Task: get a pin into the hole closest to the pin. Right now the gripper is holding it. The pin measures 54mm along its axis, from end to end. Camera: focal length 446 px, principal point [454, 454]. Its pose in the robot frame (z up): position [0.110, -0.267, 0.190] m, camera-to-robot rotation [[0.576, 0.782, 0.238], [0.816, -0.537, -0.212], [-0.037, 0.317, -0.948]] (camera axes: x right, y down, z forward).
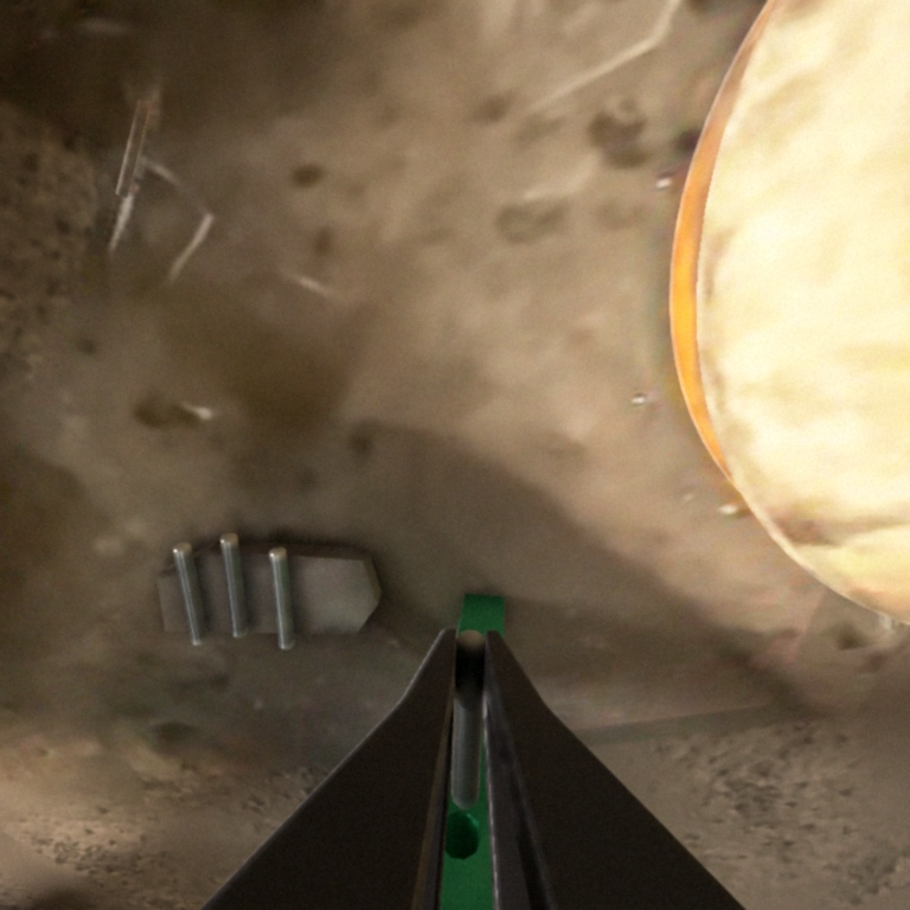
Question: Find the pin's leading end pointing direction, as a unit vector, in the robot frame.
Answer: [0.81, -0.59, -0.02]
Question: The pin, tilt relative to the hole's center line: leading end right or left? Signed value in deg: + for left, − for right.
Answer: 0
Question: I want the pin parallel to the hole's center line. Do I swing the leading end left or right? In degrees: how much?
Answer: 0°
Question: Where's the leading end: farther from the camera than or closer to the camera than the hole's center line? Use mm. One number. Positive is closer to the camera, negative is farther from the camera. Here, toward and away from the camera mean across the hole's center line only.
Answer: -3
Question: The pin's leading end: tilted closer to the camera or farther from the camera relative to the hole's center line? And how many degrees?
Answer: Farther, 1°
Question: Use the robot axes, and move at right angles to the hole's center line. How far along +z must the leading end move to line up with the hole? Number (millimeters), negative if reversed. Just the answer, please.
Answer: 3
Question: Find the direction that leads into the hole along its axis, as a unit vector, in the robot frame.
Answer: [0.80, -0.60, 0.00]
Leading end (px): [464, 798]
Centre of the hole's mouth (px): [460, 834]
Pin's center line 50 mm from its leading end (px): [470, 652]
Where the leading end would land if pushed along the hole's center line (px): [463, 822]
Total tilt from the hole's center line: 1°
